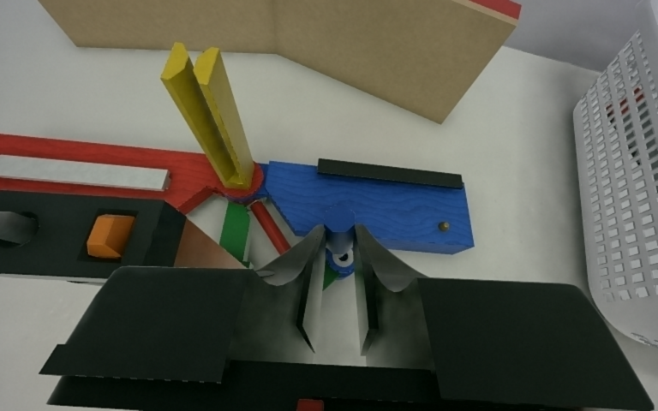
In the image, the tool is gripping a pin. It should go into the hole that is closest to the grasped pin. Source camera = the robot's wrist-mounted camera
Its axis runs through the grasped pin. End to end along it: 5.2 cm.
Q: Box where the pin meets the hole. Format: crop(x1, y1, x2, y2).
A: crop(290, 190, 390, 290)
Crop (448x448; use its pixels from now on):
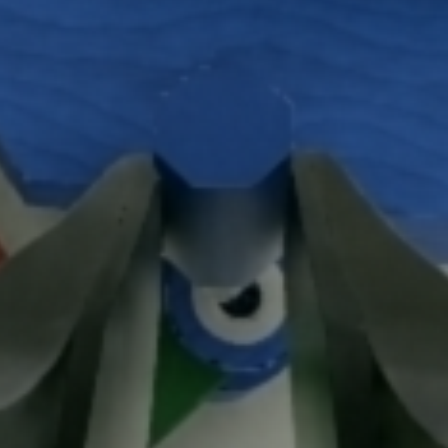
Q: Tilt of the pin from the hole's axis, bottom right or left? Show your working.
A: Bottom at (222, 294)
50 mm back along its center line: (222, 136)
If it were straight, that would be at (288, 207)
The difference has a component of 61.4 px left
At about 8.54 px/mm, that's 61.4 / 8.54 = 7.2 mm
Its tail end leans asin(7.2 / 50) = 8° that way, so its bottom points right
Final answer: Right
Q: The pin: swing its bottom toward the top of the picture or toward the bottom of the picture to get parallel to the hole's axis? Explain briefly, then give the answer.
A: Bottom at (222, 294)
50 mm back along its center line: (222, 136)
If it were straight, that would be at (288, 207)
The difference has a component of 72.0 px toward the top of the picture
At about 8.29 px/mm, that's 72.0 / 8.29 = 8.7 mm
Its tail end leans asin(8.7 / 50) = 10° that way, so its bottom points toward the bottom of the picture
Final answer: Up
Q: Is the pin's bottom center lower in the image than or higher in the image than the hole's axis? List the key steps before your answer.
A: Bottom at (222, 294), hole at (240, 294)
Gap along the axis ≈ 11.5 mm
Pushed straight in, it lands at (212, 308)
Its miss has a component of 14.7 px toward the bottom of the picture
Scale that way ≈ 6.11 px/mm
Offset = 14.7 / 6.11 = 2.4 mm
Final answer: Lower
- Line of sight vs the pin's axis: 21°
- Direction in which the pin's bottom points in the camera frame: [0.03, 0.54, 0.84]
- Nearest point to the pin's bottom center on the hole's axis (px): (252, 279)
